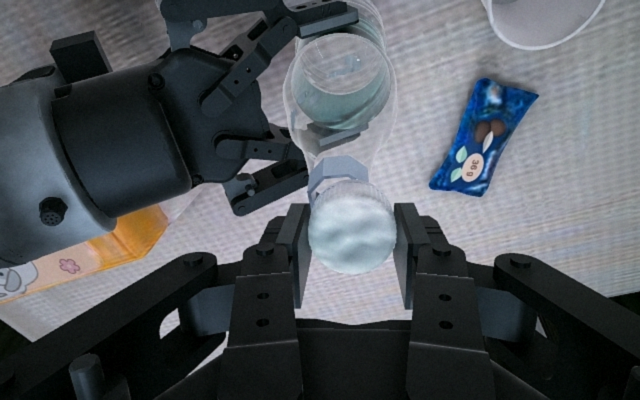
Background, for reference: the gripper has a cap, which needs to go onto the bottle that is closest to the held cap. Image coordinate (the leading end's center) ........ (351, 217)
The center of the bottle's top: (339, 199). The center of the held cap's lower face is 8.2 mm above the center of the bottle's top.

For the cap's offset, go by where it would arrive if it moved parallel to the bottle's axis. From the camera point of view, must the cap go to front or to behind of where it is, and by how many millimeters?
To front, 2.4 mm
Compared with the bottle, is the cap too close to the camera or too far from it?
Too far
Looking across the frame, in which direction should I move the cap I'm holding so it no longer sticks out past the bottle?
To the left.
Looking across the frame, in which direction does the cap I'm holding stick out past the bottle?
To the right.
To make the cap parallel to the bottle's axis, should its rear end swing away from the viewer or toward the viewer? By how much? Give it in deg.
Away, 17.3 degrees
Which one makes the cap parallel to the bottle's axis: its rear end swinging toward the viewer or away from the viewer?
Away
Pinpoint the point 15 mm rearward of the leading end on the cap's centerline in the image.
(352, 234)
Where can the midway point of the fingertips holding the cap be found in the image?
(351, 234)
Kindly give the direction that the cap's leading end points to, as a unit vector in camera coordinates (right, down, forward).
[0.07, -0.36, 0.93]
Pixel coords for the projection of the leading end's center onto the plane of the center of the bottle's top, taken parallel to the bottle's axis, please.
(351, 204)
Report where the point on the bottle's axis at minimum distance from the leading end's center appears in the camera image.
(339, 213)
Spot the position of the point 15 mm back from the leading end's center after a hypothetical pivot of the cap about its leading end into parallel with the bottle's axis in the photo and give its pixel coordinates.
(352, 245)
